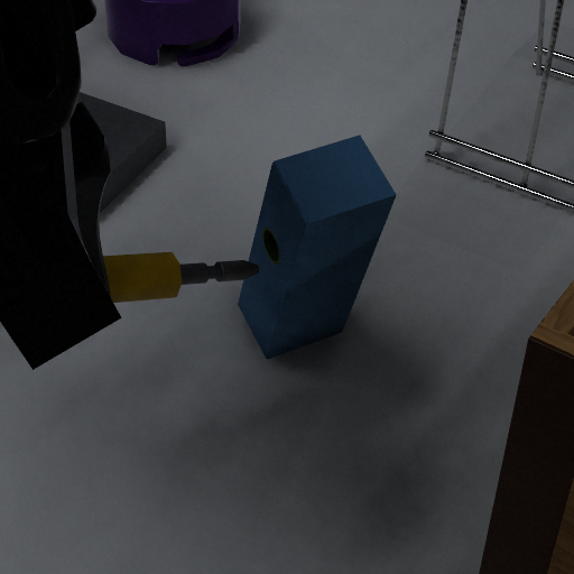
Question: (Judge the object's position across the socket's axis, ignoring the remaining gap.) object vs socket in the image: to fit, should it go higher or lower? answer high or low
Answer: high
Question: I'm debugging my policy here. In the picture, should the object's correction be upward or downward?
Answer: Upward
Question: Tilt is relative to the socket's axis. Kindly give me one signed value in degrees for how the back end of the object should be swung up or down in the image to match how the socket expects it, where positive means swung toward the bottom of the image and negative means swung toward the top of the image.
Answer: +12°
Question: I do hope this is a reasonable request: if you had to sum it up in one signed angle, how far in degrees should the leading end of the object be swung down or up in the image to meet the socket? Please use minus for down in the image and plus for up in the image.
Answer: +12°
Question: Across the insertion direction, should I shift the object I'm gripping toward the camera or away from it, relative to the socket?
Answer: I should shift it away from the camera.
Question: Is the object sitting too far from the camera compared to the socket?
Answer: No
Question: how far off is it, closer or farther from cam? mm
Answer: closer, 6.2 mm
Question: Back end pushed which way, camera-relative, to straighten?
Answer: Away from the camera.
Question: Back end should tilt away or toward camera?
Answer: away
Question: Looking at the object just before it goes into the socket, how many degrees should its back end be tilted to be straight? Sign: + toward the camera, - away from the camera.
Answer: -13°
